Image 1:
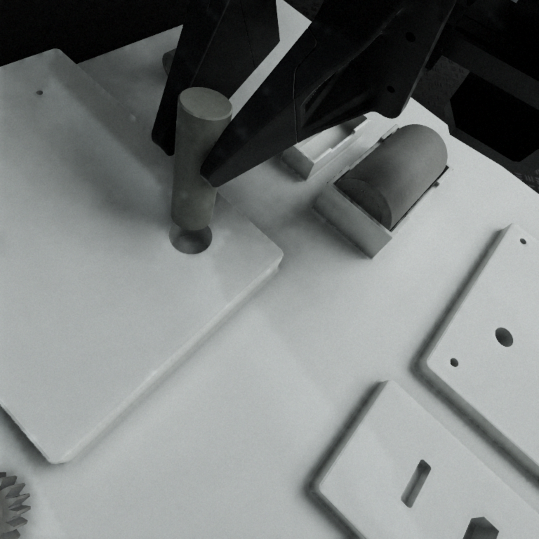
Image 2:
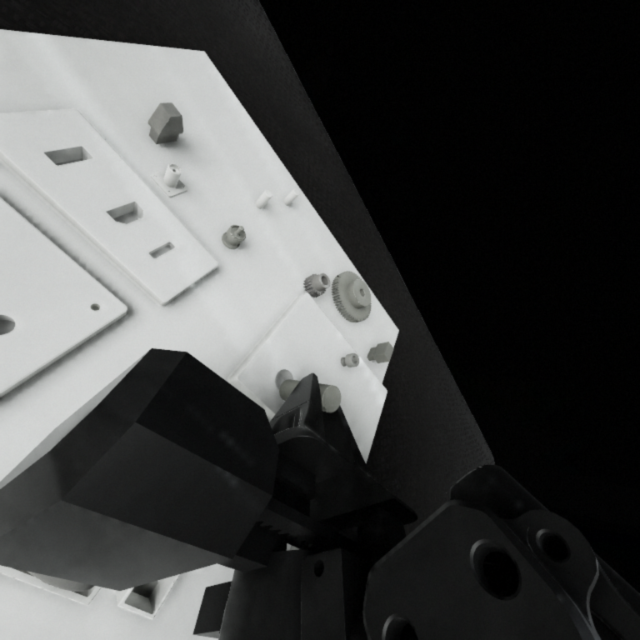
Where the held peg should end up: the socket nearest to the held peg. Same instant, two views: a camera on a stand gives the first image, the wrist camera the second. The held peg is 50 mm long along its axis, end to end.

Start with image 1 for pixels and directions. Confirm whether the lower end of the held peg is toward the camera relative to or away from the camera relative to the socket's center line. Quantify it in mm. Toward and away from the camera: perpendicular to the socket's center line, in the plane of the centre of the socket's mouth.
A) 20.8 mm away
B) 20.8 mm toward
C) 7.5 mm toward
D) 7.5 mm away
D

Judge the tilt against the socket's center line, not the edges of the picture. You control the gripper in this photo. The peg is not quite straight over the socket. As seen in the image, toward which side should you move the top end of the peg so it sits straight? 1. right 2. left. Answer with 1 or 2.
2

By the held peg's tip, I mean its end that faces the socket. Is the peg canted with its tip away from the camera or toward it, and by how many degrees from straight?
Tip toward the camera, 8°

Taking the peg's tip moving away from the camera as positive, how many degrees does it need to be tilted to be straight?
8°

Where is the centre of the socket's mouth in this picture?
(190, 235)

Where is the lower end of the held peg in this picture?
(191, 215)

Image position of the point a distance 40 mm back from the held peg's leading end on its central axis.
(202, 129)

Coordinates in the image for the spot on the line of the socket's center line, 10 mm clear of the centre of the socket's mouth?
(191, 221)

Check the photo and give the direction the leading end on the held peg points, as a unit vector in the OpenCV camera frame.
[-0.26, 0.56, 0.79]

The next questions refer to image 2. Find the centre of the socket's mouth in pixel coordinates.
(284, 380)

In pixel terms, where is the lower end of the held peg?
(288, 390)

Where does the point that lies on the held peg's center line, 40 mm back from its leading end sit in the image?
(322, 396)

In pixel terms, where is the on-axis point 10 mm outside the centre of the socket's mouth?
(292, 379)

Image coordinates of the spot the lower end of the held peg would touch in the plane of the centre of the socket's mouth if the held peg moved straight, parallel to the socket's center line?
(285, 390)

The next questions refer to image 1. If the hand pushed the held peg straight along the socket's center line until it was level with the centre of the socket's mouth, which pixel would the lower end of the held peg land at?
(191, 219)
